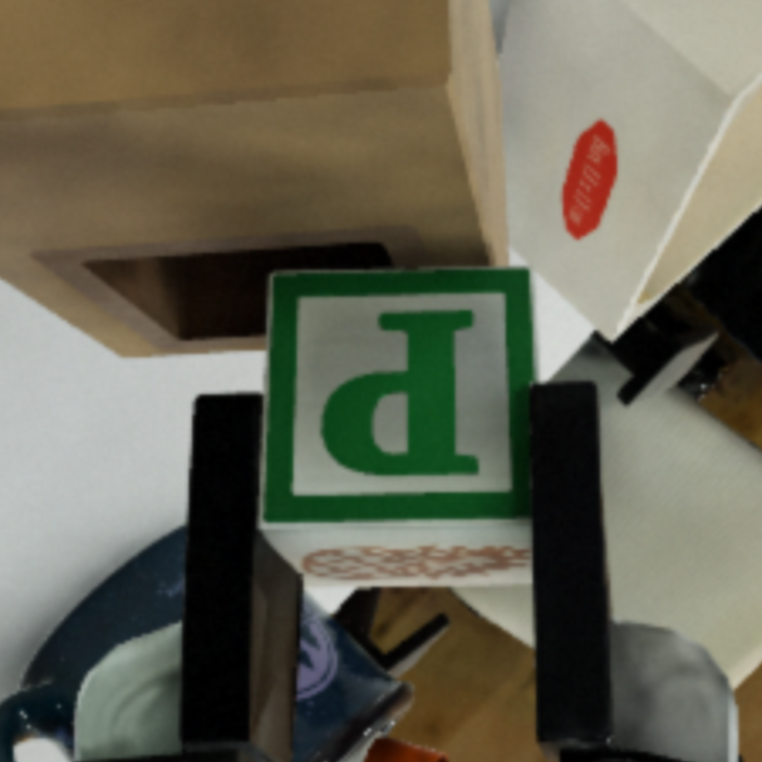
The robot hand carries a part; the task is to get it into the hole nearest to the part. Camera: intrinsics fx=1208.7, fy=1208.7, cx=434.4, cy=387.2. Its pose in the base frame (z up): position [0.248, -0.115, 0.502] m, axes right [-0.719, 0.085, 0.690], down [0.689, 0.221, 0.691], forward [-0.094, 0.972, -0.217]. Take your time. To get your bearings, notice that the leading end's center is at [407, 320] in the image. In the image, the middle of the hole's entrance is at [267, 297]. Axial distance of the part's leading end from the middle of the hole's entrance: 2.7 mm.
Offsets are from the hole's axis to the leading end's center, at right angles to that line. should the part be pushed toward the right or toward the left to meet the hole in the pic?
toward the left
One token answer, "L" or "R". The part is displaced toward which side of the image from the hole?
R
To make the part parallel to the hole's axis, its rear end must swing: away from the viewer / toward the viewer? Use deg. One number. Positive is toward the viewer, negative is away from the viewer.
-8
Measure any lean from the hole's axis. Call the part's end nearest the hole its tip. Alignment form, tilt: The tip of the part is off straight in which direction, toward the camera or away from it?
The tip is off straight by 8° away from the camera.
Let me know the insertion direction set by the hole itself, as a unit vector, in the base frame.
[-0.67, 0.00, -0.74]
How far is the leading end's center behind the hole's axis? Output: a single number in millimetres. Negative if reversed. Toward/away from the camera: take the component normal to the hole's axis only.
1.1
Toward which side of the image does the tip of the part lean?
Right
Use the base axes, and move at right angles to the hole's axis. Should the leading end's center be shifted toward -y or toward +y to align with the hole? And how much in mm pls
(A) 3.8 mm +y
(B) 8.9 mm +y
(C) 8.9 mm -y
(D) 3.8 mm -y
D
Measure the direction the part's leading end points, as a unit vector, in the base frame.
[-0.67, 0.15, -0.73]
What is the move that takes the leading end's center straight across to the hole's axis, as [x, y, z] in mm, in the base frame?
[12.1, -3.8, -11.0]
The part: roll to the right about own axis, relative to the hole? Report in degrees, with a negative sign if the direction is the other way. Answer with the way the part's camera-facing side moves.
6
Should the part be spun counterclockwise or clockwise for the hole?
Counterclockwise
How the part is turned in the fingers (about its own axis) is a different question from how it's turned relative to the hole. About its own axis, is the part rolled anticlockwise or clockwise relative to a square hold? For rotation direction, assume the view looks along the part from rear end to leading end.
Clockwise
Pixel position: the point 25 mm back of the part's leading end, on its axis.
[408, 521]
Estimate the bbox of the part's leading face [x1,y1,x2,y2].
[267, 261, 535, 369]
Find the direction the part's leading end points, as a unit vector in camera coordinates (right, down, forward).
[-0.01, -0.93, 0.37]
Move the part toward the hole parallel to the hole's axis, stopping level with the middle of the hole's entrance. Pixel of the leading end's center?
[407, 299]
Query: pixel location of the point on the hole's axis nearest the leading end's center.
[267, 319]
